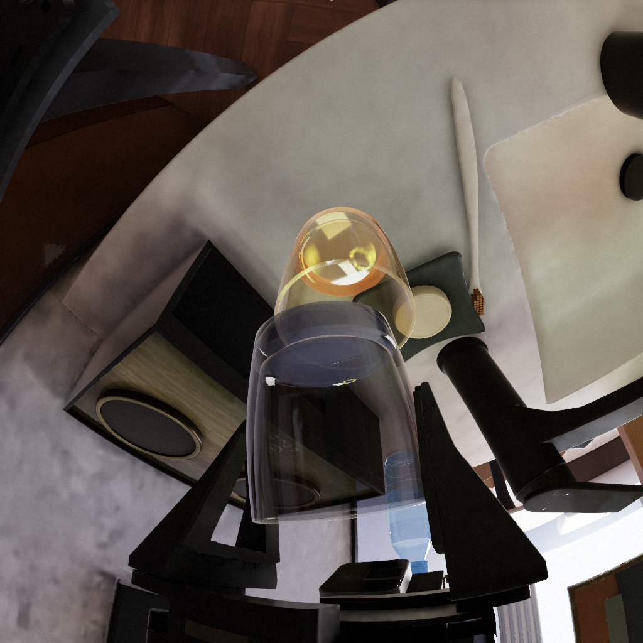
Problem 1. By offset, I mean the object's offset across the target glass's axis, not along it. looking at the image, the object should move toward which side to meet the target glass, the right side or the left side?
the right side
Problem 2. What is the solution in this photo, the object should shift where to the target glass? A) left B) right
B
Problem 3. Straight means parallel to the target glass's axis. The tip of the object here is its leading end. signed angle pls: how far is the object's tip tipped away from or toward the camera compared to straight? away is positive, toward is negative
-18°
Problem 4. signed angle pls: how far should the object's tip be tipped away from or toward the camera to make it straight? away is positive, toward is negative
+18°
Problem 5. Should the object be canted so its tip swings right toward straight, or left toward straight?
Right
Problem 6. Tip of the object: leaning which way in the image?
Left
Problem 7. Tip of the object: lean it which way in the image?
Right
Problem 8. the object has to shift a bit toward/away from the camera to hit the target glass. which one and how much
away, 2 mm
